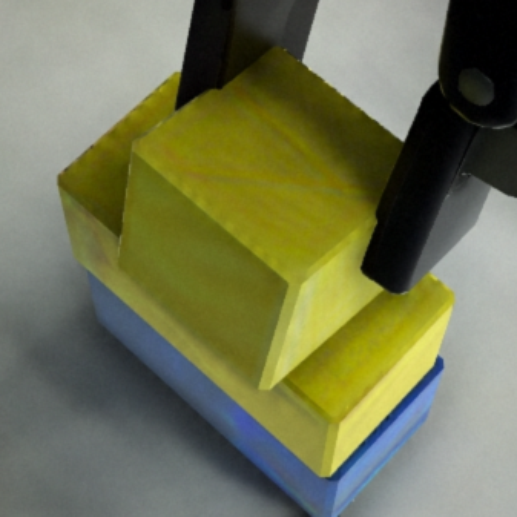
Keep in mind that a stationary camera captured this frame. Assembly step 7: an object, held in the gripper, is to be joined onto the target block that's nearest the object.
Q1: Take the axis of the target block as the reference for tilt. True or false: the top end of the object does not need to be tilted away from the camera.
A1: True
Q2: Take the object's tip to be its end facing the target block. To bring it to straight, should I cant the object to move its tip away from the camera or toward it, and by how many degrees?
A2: Tip away from the camera, 10.8°
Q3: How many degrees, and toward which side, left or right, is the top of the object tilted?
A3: 8.0 degrees, right
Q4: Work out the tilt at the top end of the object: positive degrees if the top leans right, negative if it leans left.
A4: +8.0°
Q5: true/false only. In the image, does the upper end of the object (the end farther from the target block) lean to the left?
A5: false
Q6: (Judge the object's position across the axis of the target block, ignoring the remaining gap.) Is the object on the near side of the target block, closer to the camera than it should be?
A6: Yes
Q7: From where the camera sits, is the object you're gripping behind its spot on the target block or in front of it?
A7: In front
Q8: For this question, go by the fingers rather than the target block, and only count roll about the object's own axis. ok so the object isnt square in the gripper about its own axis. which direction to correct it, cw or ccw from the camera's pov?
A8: ccw
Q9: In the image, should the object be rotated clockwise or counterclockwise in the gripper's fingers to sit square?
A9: counterclockwise
